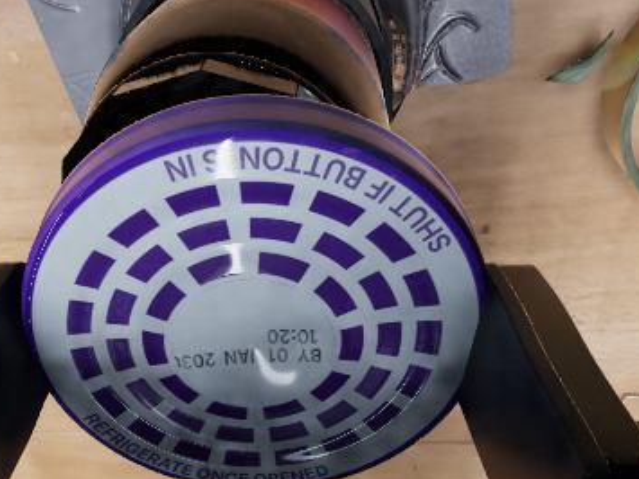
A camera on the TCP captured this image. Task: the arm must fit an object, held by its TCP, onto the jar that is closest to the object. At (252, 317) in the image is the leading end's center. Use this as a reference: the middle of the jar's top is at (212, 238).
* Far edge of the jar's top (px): (188, 352)
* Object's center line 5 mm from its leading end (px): (252, 337)
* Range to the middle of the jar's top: 10.9 cm
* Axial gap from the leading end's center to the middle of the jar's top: 24 mm
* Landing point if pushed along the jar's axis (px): (265, 239)
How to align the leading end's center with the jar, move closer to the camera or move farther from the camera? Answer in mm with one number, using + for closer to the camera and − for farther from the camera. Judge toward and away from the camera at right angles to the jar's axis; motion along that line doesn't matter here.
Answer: -3
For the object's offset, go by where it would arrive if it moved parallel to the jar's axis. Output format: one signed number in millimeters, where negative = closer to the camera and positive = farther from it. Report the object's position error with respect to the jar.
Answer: -3
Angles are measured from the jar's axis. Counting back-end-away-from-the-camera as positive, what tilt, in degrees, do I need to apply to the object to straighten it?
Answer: 2 degrees
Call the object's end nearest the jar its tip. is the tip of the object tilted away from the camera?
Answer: yes
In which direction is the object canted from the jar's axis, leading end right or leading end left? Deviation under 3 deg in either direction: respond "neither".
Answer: Left
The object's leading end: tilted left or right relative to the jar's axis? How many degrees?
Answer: Left, 5 deg
